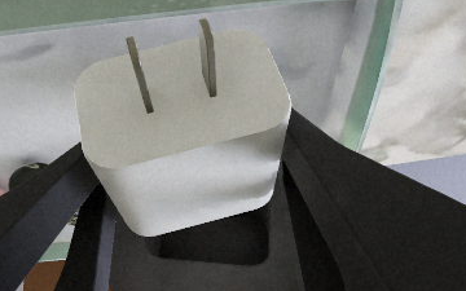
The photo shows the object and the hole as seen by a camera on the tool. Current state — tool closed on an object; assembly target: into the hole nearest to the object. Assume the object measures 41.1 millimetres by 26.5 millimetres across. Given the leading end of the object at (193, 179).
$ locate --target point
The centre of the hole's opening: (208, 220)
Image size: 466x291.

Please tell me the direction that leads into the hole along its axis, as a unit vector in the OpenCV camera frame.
[0.11, 0.51, 0.85]
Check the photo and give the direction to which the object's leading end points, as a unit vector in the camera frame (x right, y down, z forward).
[0.09, 0.48, 0.87]
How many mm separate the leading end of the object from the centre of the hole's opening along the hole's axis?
29.6 mm
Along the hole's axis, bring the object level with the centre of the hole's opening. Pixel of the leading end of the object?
(201, 218)
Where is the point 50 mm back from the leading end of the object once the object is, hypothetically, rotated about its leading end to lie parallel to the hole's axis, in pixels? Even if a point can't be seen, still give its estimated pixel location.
(167, 60)
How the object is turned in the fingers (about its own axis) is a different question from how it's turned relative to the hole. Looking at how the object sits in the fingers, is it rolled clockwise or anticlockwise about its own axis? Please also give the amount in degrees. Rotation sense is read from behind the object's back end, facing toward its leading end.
anticlockwise, 13 deg
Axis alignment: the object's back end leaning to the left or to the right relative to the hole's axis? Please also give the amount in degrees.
right, 1 deg
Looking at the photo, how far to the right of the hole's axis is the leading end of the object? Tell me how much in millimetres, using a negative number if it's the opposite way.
-1.8
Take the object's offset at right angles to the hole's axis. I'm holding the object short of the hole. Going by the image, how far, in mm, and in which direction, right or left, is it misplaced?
1.8 mm, left
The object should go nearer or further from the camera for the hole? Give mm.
Nearer, 1.1 mm.
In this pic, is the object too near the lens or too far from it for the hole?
Too far
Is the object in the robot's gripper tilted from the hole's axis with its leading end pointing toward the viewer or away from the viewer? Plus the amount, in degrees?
away, 2 deg
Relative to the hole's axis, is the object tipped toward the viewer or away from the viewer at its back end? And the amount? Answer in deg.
toward, 2 deg
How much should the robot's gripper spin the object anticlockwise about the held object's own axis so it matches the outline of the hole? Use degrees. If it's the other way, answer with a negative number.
-21
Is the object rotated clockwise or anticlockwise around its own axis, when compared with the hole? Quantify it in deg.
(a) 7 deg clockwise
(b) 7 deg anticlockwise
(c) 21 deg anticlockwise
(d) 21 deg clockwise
c
